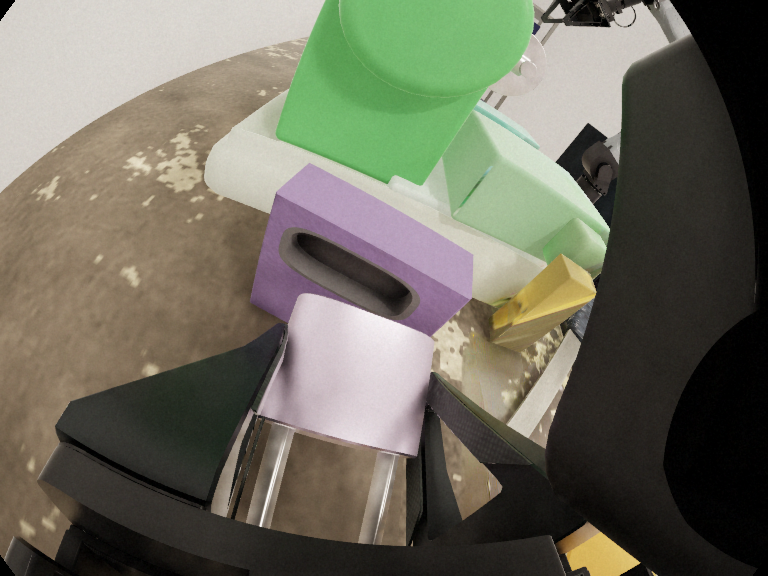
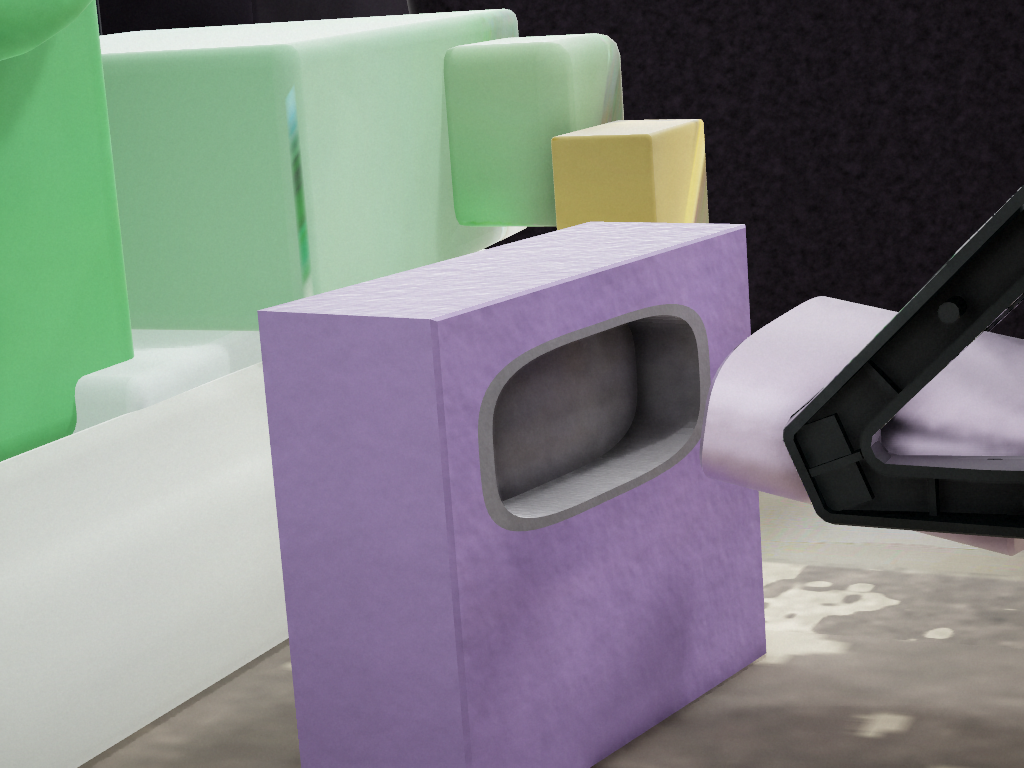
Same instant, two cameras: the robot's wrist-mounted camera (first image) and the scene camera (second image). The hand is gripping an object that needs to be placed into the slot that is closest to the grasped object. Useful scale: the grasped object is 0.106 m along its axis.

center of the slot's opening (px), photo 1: [347, 276]
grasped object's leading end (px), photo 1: [366, 321]
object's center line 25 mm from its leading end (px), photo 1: [351, 385]
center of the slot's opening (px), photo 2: [604, 412]
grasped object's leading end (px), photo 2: [761, 380]
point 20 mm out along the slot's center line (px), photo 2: [723, 421]
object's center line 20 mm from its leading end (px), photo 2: [891, 411]
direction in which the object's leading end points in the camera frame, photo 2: [-0.89, -0.22, 0.40]
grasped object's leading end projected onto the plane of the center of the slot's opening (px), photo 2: [650, 373]
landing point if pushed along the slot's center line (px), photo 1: [379, 287]
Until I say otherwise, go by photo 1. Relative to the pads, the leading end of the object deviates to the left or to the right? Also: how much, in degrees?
1° right
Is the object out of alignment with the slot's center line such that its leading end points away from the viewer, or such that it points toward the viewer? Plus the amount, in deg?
13° toward
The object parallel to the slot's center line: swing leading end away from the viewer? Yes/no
yes
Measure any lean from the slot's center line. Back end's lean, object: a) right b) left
a
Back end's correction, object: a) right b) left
b
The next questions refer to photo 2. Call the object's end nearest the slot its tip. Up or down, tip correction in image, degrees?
Down 9°
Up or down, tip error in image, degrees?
Up 9°
